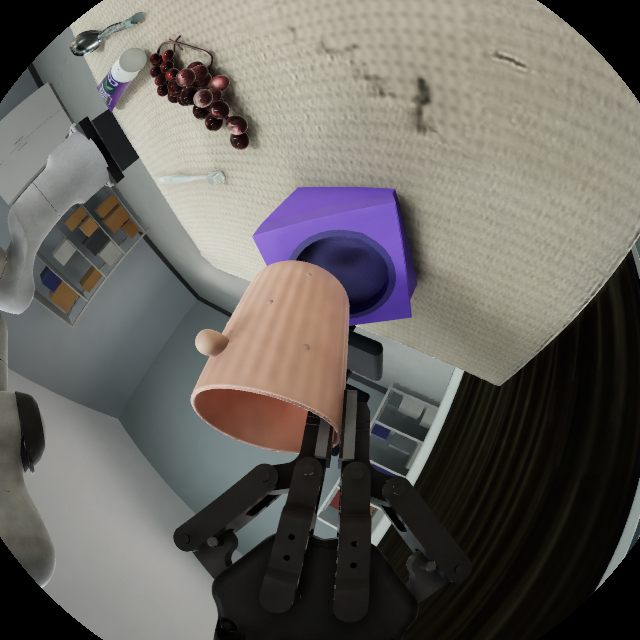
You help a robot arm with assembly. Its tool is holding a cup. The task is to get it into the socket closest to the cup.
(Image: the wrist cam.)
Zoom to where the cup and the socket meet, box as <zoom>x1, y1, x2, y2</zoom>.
<zoom>140, 220, 440, 520</zoom>
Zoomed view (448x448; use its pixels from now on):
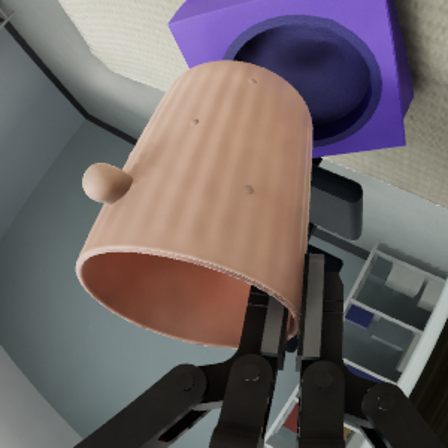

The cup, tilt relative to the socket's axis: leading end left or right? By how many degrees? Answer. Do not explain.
right, 0.8°
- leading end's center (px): (236, 123)
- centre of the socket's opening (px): (299, 88)
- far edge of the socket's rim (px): (286, 140)
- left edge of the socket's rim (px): (227, 74)
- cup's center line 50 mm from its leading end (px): (213, 204)
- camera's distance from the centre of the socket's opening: 22.0 cm
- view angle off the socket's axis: 36.2°
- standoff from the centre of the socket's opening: 35 mm
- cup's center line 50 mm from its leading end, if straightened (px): (214, 205)
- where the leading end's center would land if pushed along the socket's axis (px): (247, 82)
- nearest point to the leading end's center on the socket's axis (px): (294, 130)
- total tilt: 0.9°
